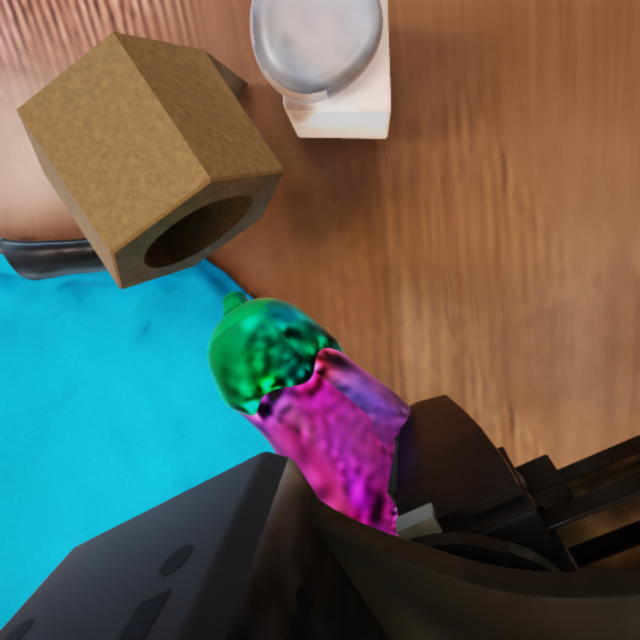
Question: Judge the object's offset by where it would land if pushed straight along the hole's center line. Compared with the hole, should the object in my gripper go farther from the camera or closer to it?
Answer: It should go farther from the camera.
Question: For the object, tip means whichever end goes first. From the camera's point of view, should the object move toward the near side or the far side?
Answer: Toward the far side.
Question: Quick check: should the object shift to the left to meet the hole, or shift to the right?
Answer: It should shift to the right.
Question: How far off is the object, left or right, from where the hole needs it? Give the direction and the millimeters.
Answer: 2.4 mm left
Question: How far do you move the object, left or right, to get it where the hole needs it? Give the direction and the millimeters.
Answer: 2.4 mm right
